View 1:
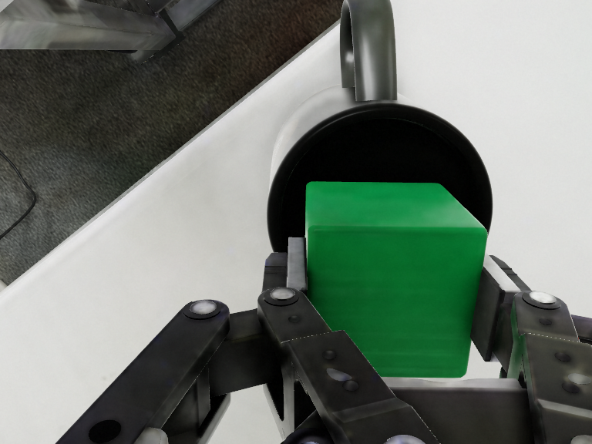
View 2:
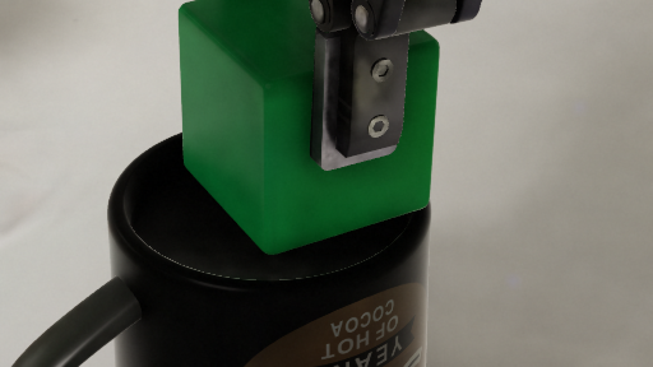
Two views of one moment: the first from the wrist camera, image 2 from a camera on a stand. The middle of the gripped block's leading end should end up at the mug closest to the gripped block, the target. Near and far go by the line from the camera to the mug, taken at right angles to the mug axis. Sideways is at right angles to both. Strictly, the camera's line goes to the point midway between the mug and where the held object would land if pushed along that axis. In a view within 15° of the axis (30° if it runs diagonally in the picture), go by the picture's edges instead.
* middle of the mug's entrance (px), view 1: (380, 221)
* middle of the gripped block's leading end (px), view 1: (369, 243)
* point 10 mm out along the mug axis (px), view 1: (384, 230)
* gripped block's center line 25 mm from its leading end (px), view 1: (379, 271)
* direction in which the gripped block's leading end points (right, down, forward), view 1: [0.01, -0.34, 0.94]
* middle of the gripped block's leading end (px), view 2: (304, 187)
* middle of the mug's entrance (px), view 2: (269, 194)
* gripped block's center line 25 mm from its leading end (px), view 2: (306, 106)
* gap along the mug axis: 1.7 mm
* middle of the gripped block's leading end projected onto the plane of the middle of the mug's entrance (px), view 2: (304, 192)
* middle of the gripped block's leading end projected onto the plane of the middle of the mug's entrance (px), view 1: (368, 241)
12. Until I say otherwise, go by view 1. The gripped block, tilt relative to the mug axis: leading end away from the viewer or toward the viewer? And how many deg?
0°
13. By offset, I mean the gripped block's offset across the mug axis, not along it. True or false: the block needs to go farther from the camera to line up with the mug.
False
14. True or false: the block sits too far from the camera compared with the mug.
True
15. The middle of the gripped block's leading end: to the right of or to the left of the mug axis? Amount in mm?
left, 7.1 mm
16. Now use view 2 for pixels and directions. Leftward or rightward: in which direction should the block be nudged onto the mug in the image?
Leftward
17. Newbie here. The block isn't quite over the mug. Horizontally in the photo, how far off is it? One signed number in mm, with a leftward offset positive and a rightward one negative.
-9.3 mm
